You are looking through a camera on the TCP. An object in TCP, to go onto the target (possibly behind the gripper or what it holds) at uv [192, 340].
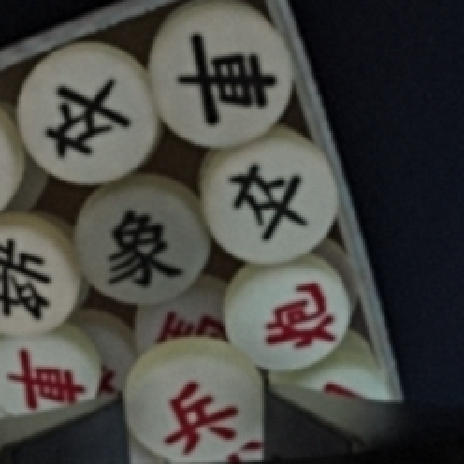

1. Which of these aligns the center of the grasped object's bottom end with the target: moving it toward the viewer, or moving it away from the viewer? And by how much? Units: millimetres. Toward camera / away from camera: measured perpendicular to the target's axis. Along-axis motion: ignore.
3 mm away

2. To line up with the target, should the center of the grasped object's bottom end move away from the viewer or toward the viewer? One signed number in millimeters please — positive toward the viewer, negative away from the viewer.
-3
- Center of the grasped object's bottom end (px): [194, 386]
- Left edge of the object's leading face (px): [128, 387]
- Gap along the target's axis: 21 mm
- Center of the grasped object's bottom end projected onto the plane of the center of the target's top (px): [193, 330]
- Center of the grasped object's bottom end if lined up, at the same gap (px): [193, 397]
